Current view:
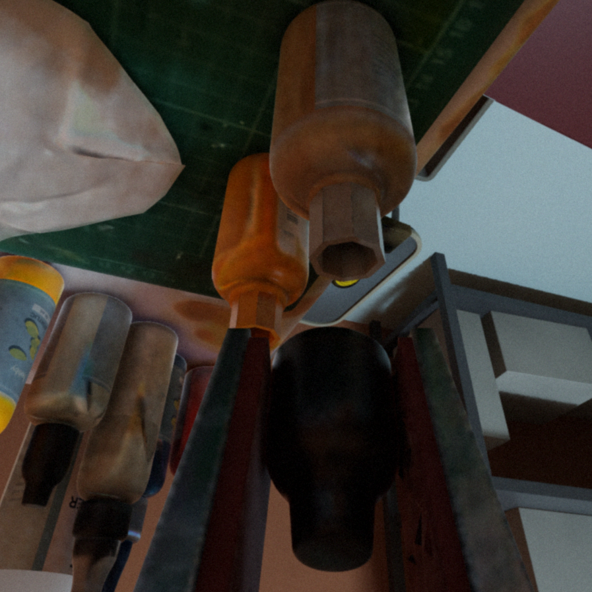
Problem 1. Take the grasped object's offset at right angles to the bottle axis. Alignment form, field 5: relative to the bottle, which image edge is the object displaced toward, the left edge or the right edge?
Left edge
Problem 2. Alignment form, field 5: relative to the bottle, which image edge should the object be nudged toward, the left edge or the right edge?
Right edge
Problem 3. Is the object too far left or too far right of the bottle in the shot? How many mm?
Left, 3.4 mm
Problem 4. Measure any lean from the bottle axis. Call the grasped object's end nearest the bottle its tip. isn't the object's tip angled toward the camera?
no
